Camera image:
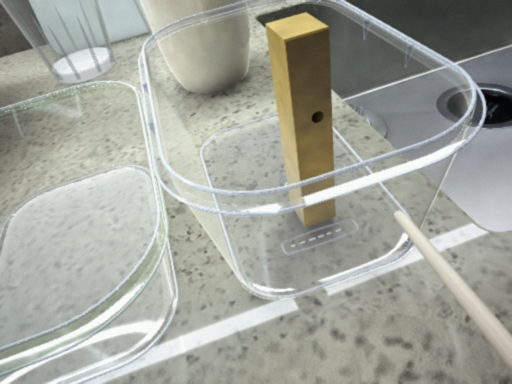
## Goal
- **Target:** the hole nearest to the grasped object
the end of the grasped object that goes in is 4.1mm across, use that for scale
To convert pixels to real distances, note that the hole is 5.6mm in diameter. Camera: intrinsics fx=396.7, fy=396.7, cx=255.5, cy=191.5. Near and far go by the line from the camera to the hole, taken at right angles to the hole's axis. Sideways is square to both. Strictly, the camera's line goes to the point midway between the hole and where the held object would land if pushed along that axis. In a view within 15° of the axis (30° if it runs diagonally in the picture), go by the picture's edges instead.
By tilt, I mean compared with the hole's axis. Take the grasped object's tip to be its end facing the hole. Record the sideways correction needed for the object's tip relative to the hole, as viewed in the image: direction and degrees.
Left, 3°
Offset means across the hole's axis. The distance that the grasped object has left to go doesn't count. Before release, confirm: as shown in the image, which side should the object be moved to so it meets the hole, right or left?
Right
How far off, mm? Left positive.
2 mm
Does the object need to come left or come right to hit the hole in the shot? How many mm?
Right, 2 mm
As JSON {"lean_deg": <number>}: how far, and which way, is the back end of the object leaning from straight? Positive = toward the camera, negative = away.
{"lean_deg": -2}
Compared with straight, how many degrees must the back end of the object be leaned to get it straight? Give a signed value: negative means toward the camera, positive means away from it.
-2°
